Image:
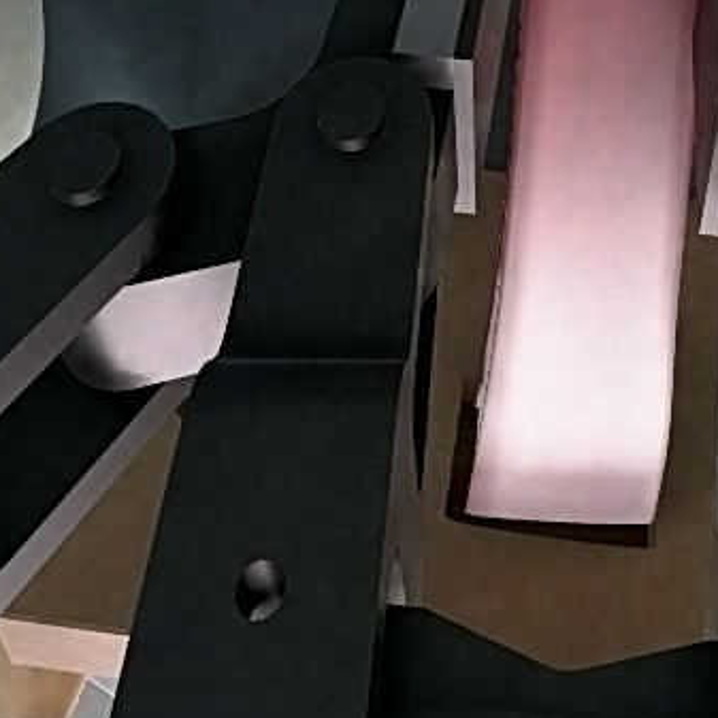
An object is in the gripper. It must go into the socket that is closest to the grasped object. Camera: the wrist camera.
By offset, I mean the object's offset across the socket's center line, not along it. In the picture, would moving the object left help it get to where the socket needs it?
Yes

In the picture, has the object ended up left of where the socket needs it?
No

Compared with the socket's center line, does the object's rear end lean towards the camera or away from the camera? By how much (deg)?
Towards, 1 deg

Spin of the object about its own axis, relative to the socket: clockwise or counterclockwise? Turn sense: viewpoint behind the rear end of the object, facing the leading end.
Counterclockwise

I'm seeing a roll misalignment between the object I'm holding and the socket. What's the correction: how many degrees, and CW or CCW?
3° CW

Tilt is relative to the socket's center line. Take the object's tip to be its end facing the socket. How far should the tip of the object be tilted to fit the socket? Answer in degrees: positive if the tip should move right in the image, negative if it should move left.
-3°

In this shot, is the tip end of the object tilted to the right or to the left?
It's tilted to the right.

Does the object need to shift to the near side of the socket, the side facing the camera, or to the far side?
far

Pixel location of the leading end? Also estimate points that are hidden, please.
[560, 459]

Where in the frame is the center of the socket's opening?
[554, 458]

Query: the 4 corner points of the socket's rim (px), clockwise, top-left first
[463, 374], [656, 400], [655, 552], [441, 522]

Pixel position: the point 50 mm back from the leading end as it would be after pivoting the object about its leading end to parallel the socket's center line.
[591, 312]

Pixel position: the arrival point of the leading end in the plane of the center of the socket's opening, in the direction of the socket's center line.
[557, 470]

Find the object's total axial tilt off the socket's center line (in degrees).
3 deg
